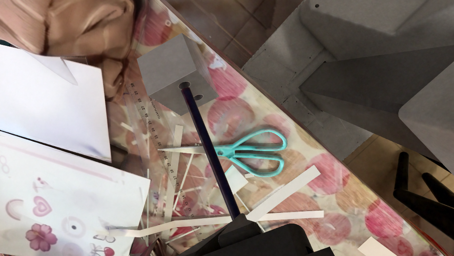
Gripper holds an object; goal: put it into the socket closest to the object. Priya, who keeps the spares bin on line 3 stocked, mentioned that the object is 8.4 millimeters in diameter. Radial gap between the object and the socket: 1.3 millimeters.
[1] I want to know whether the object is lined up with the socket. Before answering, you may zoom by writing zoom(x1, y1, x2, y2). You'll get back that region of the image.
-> zoom(150, 30, 250, 130)
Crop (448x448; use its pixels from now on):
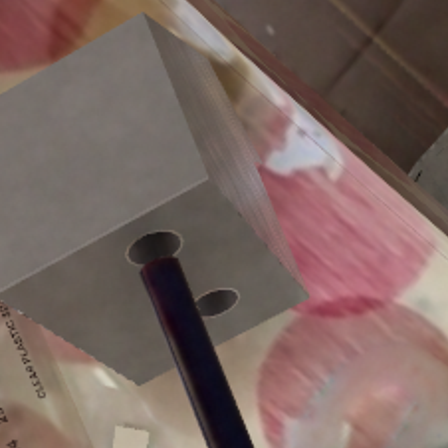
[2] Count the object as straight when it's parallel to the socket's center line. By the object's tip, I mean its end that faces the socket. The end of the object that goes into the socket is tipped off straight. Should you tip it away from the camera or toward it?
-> away
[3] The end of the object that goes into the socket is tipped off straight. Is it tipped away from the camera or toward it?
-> toward
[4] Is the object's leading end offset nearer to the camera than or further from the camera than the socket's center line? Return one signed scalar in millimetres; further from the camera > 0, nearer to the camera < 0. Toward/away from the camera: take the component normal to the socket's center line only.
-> -3.1
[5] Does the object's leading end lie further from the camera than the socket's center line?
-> No
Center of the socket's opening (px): (154, 248)
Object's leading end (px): (158, 265)
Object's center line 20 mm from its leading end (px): (194, 356)
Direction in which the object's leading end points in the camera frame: [-0.38, -0.90, 0.18]
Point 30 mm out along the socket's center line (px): (201, 376)
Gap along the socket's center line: 5.8 mm
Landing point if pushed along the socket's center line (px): (149, 241)
